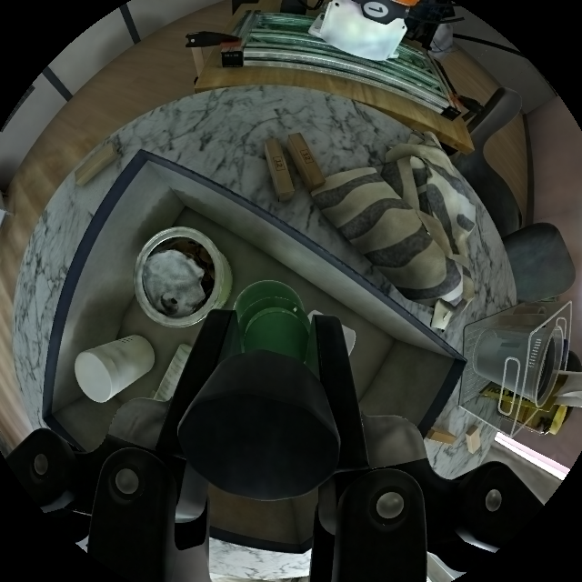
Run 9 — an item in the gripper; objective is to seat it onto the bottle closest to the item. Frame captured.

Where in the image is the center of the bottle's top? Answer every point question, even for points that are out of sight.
[277, 345]

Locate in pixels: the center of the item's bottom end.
[265, 404]

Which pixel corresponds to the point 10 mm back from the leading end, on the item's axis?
[258, 439]

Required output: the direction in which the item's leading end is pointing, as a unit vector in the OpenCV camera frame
[0.00, -0.10, 1.00]

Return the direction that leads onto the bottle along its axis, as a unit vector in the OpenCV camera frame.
[-0.12, 0.01, 0.99]

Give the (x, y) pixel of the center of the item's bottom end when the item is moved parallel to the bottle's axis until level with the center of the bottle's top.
[263, 362]

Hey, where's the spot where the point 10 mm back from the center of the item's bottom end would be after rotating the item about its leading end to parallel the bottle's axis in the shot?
[266, 434]

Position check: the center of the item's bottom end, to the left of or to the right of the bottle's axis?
left

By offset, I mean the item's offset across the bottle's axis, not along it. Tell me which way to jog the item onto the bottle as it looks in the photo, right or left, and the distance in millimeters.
Right, 4.8 millimeters

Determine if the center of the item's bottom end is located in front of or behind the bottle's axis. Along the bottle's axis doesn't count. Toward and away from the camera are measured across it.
behind

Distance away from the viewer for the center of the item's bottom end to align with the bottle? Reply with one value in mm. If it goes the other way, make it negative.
-4.6

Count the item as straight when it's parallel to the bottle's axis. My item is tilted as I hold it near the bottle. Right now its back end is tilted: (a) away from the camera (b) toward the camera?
a

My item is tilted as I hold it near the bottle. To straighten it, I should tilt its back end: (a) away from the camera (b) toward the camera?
b

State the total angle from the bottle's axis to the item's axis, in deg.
9°
